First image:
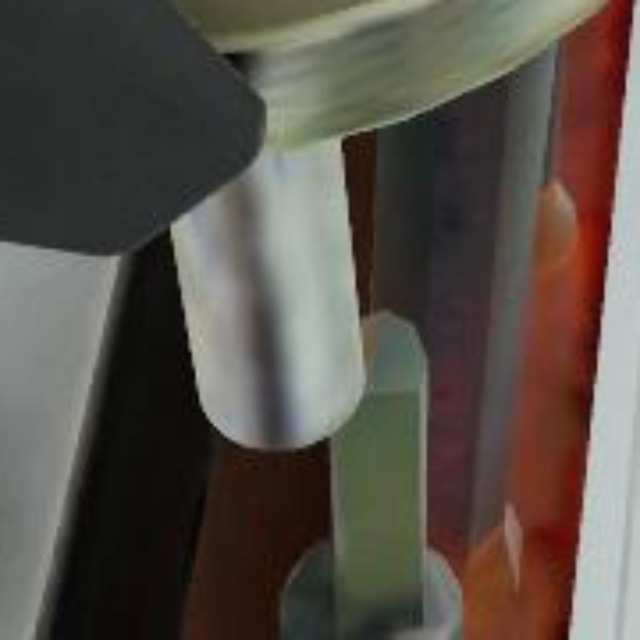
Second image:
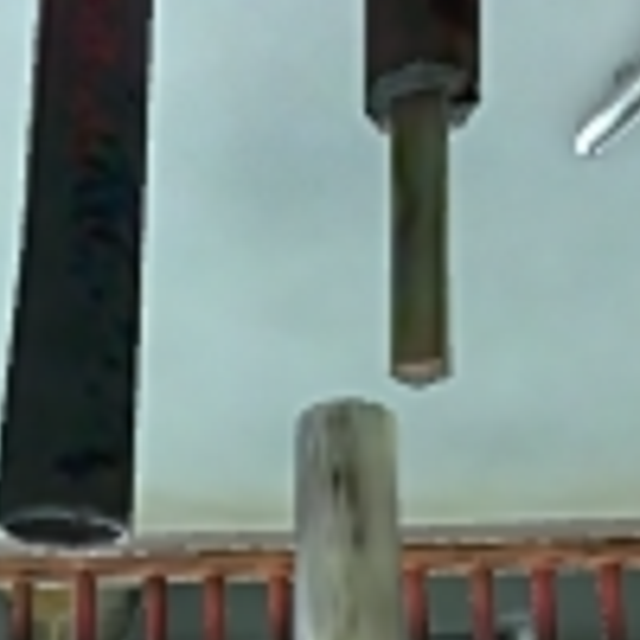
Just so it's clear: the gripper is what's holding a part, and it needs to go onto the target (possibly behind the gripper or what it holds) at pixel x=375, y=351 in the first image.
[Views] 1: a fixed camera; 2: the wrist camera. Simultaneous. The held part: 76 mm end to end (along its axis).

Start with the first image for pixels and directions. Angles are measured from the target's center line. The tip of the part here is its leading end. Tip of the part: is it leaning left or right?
Right.
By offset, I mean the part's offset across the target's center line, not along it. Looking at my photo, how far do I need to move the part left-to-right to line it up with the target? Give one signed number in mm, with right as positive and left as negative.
+7.1 mm
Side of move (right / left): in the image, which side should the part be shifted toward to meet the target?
Right
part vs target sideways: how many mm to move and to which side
7.1 mm, right
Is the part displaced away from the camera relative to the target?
No
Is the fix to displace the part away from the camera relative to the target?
Yes
